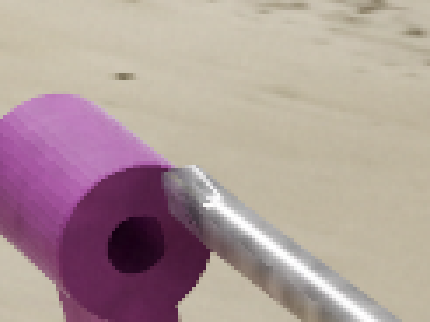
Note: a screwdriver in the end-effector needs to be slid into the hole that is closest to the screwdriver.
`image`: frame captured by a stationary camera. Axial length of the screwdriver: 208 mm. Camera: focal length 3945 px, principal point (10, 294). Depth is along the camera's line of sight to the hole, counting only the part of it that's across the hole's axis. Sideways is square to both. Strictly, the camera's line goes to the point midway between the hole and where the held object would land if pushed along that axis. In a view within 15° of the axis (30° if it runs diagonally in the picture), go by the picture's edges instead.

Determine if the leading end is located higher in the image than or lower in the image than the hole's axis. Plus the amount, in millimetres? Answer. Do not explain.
Higher, 7 mm
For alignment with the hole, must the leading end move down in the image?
Yes
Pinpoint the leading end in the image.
(167, 175)
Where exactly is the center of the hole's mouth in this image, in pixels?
(137, 244)
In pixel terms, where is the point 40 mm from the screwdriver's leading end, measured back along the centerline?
(338, 307)
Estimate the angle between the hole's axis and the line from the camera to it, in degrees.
30 degrees
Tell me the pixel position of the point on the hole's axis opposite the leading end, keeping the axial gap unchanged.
(139, 246)
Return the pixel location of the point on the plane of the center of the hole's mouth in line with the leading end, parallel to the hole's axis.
(165, 173)
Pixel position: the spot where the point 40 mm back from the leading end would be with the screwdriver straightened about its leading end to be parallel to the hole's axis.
(337, 309)
